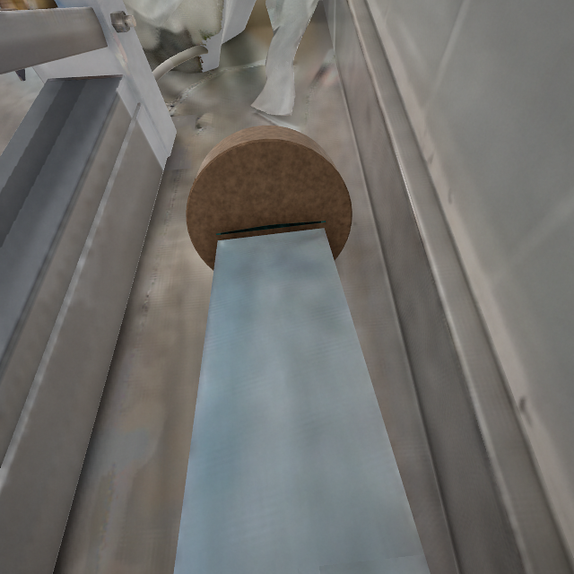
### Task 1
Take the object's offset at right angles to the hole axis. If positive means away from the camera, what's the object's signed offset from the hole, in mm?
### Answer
-2 mm

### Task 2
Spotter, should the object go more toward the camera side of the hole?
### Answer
No

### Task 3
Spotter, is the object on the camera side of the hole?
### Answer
Yes

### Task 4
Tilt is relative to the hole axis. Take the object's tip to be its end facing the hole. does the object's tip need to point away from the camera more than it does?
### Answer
yes

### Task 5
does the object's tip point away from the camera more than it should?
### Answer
no
